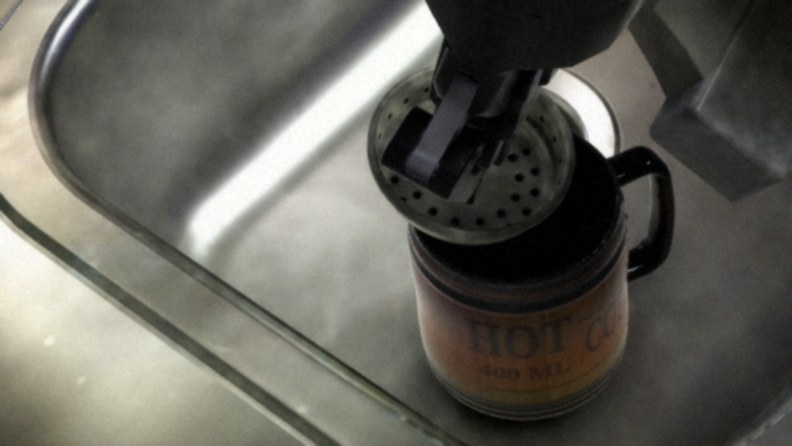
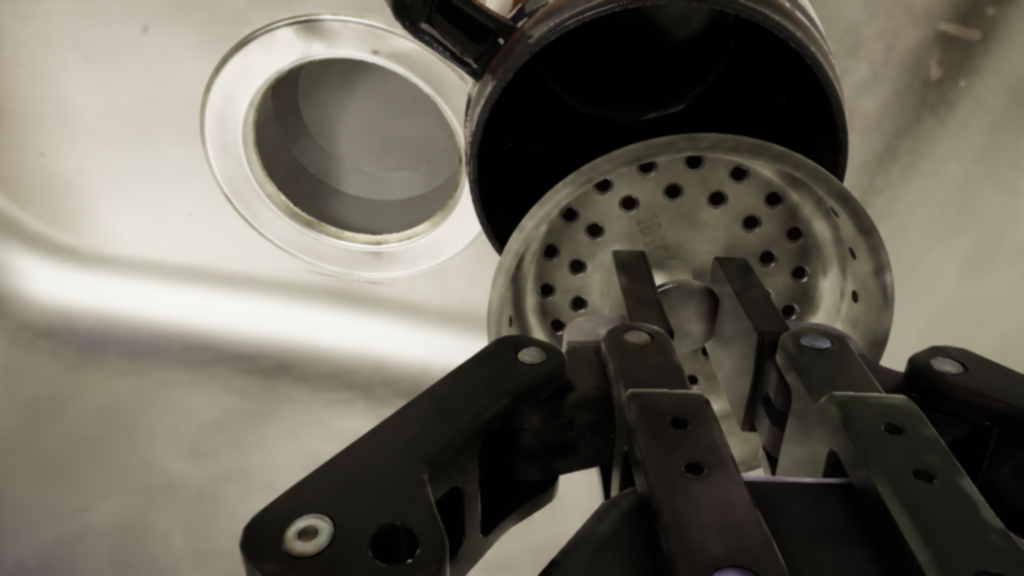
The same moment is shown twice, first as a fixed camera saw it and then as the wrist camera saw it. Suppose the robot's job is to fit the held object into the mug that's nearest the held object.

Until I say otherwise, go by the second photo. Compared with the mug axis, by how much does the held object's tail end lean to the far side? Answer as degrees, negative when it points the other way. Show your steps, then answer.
Leading end at (670, 280)
20 mm back along its center line: (683, 325)
If it were straight, that would be at (680, 341)
The difference has a component of 13.5 px to the near side
At about 3.37 px/mm, that's 13.5 / 3.37 = 4.0 mm
Its tail end leans asin(4.0 / 20) = 12° that way, so its leading end points to the far side
Answer: -12
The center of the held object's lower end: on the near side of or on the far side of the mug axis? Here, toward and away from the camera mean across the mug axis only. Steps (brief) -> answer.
The second photo: leading end at (670, 280), mug at (654, 184)
The first photo: leading end at (465, 177), mug at (514, 199)
Let g be the gap along the axis, d the offset away from the second photo's camera, and s the offset to the right in the second photo
s ≈ 0.4 mm
In the second photo it looks 22.4 mm out along the axis: 0.56 g + 0.83 d = 22.4
In the first photo it looks -19.4 mm across the axis (right is positive): -0.96 d - 0.29 s = -19.4
Solving: g = 10.2 mm, d = 20.1 mm
Answer: Far side
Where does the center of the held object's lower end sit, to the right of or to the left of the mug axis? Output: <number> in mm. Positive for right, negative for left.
0.4
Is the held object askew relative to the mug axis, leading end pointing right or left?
Left
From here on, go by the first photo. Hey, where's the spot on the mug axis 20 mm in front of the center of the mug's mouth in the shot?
(512, 168)
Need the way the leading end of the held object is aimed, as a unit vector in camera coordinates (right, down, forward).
[-0.07, 0.51, 0.86]
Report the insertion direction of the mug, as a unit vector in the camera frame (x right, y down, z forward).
[0.11, 0.60, 0.80]
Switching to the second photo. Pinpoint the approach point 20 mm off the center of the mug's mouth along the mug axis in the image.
(662, 238)
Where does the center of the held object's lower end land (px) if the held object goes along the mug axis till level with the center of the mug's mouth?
(666, 252)
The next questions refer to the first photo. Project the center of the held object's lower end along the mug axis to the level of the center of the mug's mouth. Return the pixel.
(467, 192)
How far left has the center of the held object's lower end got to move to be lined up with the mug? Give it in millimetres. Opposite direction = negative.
-19.2
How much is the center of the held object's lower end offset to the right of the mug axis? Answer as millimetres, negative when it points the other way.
-19.2
